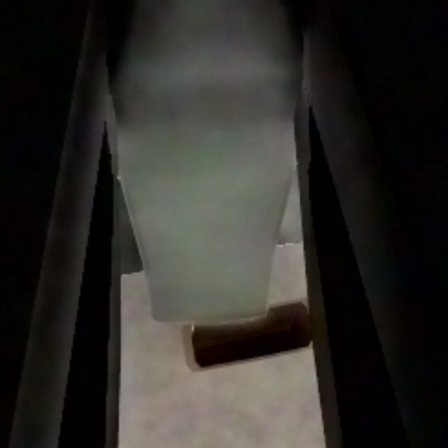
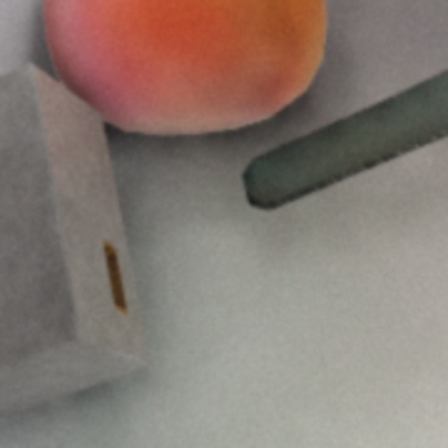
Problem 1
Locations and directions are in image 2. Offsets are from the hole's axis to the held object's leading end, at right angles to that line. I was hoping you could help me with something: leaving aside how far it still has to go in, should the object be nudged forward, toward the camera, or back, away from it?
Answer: forward
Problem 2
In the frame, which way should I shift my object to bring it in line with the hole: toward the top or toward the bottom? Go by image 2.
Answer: bottom
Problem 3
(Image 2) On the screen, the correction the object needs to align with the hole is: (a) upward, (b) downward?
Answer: (b) downward
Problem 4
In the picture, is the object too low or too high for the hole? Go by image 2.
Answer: It's too high in the picture.
